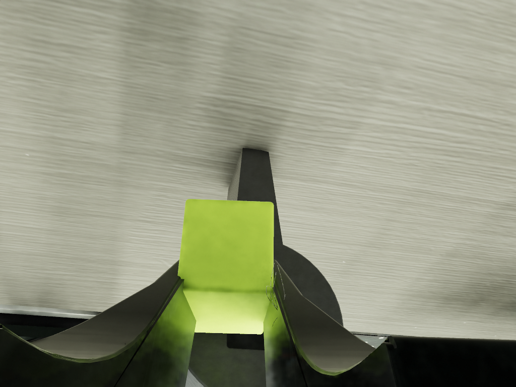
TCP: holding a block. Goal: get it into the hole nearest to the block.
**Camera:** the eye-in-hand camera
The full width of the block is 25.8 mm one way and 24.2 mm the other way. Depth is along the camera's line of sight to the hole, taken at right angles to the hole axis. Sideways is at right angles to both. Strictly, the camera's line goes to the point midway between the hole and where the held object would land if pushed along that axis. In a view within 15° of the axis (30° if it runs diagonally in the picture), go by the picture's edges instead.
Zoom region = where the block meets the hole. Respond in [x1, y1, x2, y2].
[60, 107, 340, 387]
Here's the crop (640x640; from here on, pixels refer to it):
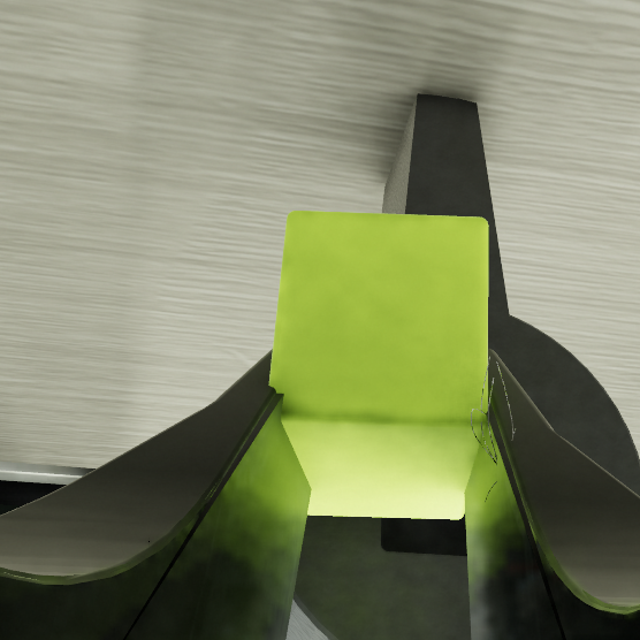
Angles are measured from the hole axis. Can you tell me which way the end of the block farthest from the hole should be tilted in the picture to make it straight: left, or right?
Right
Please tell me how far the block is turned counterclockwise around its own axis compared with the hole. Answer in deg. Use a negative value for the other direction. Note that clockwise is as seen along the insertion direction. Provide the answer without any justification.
-1
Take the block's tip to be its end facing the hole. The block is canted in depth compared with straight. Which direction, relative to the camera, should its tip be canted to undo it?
Toward the camera
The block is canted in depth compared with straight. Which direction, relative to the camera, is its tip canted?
Away from the camera
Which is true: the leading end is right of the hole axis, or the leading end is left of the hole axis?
Left
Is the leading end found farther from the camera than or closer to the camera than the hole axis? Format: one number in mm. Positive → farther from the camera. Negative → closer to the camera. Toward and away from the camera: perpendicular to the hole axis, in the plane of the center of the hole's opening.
-16
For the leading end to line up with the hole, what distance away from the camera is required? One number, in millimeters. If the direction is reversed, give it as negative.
16
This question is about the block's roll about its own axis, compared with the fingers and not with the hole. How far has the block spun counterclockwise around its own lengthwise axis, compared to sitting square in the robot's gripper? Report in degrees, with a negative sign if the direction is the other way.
0
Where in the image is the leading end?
(387, 434)
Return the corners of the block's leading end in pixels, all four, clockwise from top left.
(317, 353), (466, 358), (464, 521), (302, 516)
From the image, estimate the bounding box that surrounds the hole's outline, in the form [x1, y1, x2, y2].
[380, 390, 539, 560]
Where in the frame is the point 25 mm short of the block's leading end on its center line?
(385, 382)
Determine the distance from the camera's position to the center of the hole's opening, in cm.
20.1 cm
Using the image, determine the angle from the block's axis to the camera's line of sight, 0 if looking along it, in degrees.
16
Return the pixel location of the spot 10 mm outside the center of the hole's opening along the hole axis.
(473, 451)
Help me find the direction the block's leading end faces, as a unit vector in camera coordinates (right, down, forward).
[-0.04, 0.48, 0.88]
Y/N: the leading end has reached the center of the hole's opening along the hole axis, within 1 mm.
No
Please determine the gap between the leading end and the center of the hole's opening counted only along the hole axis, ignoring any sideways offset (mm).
29
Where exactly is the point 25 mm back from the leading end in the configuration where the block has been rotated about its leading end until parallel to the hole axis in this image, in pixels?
(425, 359)
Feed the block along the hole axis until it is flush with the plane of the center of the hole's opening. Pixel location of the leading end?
(353, 501)
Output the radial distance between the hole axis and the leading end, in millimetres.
21
